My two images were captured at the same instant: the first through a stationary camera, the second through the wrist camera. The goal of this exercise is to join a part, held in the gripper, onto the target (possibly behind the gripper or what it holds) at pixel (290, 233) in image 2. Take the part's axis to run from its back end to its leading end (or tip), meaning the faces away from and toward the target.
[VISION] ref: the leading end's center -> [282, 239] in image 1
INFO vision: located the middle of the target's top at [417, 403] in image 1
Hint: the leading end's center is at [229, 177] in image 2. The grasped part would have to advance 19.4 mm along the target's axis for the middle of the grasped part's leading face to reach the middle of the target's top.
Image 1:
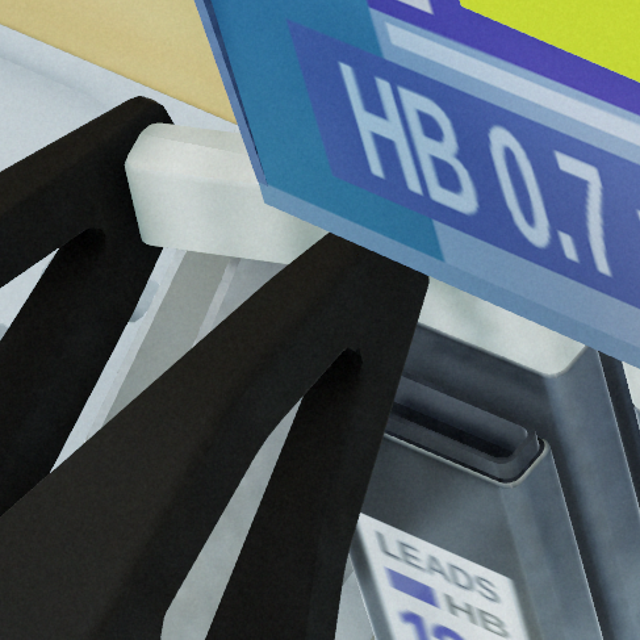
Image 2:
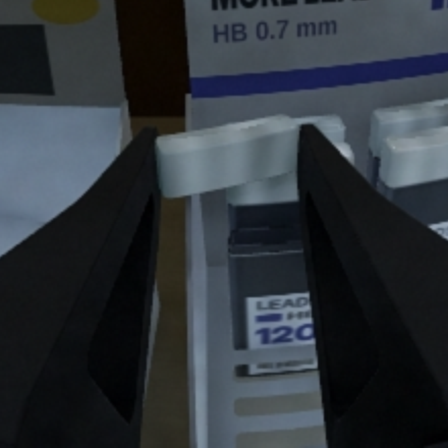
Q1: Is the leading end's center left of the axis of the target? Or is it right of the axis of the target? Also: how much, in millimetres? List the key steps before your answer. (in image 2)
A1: Leading end at [229, 177], target at [290, 233]
Gap along the axis ≈ 19.4 mm
Pushed straight on, it lands at [231, 237]
Its miss has a component of 59.1 px left
Scale that way ≈ 4.06 px/mm
Offset = 59.1 / 4.06 = 14.6 mm
Final answer: 14.6 mm left
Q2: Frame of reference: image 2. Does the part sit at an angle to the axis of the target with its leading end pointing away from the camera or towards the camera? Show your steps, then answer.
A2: Leading end at [229, 177]
10 mm back along its center line: [228, 139]
If it were straight, that would be at [227, 141]
The difference has a component of 1.9 px away from the camera
At about 2.48 px/mm, that's 1.9 / 2.48 = 0.8 mm
Its back end leans asin(0.8 / 10) = 5° that way, so its leading end points towards the camera
Final answer: towards
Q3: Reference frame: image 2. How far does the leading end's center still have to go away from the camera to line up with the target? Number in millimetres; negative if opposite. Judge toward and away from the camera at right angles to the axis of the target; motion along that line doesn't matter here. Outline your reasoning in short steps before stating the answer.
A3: Image 2: leading end at [229, 177], target at [290, 233]
Image 1: leading end at [282, 239], target at [417, 403]
Let g be the gap along the axis, d the offset away from image 2's camera, and s the offset to the right in image 2
s ≈ -14.5 mm
In image 2 it looks 12.5 mm out along the axis: 0.72 g + 0.69 d + 0.05 s = 12.5
In image 1 it looks -9.3 mm across the axis (right is positive): 0.81 d + 0.59 s = -9.3
Solving: g = 19.2 mm, d = -0.9 mm
Final answer: 0.9
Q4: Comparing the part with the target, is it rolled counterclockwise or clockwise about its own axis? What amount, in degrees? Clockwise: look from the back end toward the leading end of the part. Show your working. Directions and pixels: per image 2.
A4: Across its leading end, its midline runs from [160, 190] to [292, 162]
Matched to the target, that would run from [158, 178] to [299, 173]
So it's rolled about 18° counterclockwise
Final answer: 18 degrees counterclockwise
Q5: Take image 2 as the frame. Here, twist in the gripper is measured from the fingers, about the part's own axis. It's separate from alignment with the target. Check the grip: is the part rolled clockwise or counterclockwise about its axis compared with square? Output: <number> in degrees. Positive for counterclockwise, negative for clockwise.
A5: 20
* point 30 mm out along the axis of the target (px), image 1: [363, 215]
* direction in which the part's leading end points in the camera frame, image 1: [0.12, 0.75, 0.65]
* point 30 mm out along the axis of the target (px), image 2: [294, 136]
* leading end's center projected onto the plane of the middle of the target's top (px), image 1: [318, 358]
